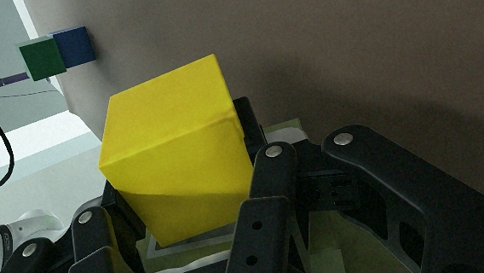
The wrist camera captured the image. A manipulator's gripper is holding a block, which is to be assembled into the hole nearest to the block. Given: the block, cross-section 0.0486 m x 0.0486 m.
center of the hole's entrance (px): (211, 196)
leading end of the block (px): (208, 189)
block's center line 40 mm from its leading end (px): (172, 121)
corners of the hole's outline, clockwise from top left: (169, 176), (259, 150), (268, 225), (154, 251)
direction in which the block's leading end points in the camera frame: [0.34, 0.68, 0.65]
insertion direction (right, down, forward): [0.35, 0.73, 0.58]
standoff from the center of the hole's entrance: 5.3 mm
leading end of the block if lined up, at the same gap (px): (207, 188)
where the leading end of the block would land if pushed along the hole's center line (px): (212, 197)
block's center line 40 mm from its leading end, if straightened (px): (171, 117)
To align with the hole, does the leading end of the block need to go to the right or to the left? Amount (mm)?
left, 0.4 mm
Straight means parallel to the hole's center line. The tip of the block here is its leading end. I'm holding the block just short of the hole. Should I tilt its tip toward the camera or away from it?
Toward the camera.
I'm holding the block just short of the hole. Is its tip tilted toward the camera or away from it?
Away from the camera.
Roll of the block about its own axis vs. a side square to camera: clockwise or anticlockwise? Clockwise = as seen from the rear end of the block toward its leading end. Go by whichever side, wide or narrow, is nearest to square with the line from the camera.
clockwise
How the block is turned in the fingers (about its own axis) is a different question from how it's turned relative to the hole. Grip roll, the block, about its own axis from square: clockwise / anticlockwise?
anticlockwise
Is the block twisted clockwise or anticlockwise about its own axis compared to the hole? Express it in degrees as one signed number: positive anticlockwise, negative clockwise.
8.7
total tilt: 4.7°
